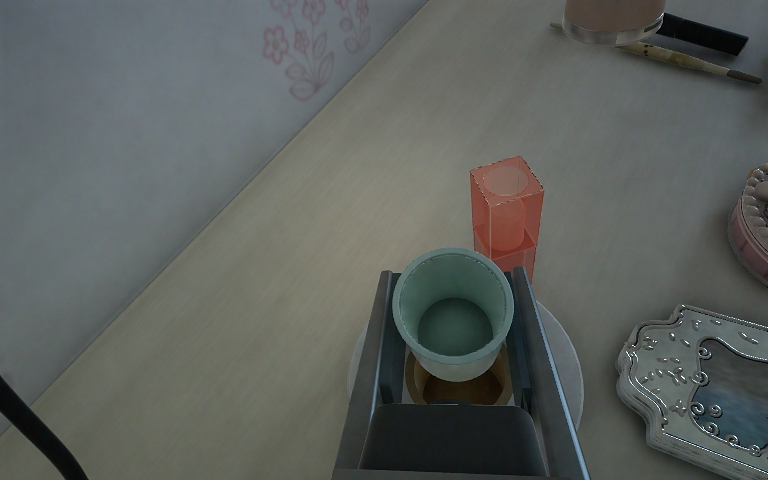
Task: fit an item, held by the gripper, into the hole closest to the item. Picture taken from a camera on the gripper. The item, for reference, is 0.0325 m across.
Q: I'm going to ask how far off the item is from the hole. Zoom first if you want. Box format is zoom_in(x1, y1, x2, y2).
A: zoom_in(280, 130, 630, 480)
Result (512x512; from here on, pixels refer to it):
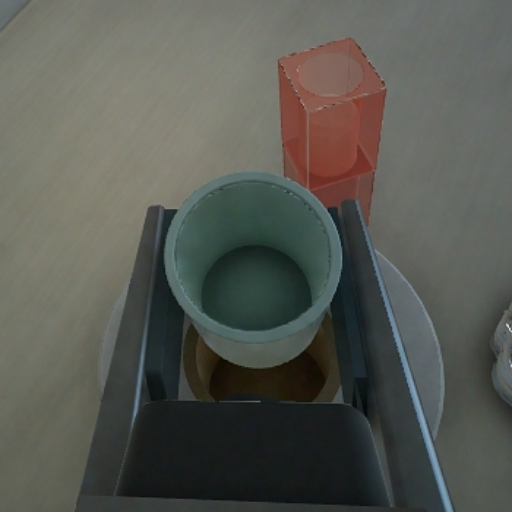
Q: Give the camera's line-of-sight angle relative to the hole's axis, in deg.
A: 22
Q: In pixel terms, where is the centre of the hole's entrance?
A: (261,352)
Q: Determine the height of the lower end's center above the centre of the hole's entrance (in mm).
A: 9
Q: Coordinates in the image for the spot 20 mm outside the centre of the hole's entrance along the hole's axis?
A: (257,318)
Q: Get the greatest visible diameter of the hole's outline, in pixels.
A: 135
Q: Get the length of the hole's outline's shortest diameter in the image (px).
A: 128
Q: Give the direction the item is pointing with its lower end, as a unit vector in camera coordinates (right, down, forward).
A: [0.16, 0.38, 0.91]
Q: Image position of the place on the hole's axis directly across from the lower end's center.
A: (259,337)
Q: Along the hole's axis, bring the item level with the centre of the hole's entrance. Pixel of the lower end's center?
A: (258,317)
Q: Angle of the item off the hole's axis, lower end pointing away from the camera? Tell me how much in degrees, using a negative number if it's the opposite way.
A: 16
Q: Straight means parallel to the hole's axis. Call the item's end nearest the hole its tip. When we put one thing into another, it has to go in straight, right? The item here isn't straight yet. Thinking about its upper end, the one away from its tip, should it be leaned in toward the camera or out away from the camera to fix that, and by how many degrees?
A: Out away from the camera, 16 degrees.
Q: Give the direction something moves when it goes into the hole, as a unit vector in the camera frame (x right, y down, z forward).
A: [0.18, 0.61, 0.77]
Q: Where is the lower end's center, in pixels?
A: (255,301)
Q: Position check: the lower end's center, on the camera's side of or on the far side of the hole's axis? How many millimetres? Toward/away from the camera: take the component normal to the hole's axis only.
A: 10 mm to the far side
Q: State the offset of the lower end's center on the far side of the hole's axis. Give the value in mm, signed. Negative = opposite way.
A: 10
